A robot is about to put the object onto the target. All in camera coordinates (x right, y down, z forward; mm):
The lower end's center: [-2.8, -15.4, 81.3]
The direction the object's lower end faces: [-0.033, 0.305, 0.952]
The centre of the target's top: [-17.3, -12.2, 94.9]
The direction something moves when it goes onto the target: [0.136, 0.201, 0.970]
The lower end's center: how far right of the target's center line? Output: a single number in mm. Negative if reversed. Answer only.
16.3

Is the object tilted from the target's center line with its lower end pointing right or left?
left

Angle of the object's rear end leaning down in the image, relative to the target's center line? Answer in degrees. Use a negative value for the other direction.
-6
